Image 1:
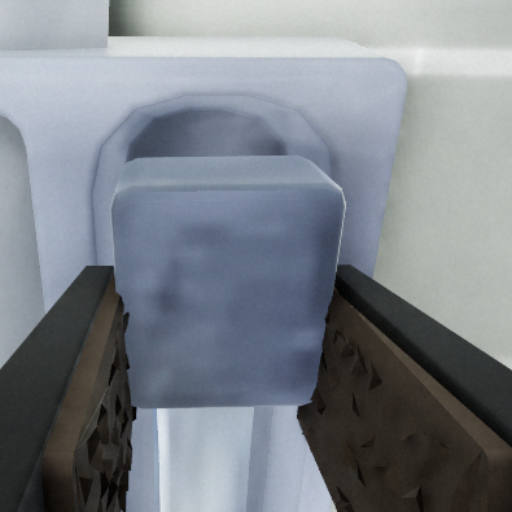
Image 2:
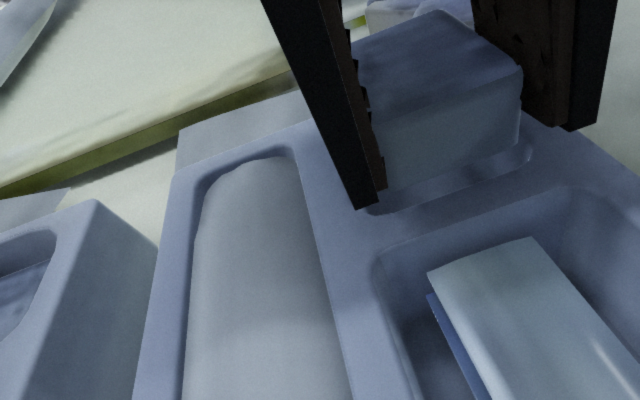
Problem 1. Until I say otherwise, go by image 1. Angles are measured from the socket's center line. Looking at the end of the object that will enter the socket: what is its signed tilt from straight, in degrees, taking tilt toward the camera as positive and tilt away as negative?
2.6°
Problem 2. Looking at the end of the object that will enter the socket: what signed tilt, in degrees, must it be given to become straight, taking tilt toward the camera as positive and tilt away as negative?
-2.6°
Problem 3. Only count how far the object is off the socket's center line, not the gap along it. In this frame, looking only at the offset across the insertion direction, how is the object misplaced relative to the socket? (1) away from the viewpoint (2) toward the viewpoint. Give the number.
1
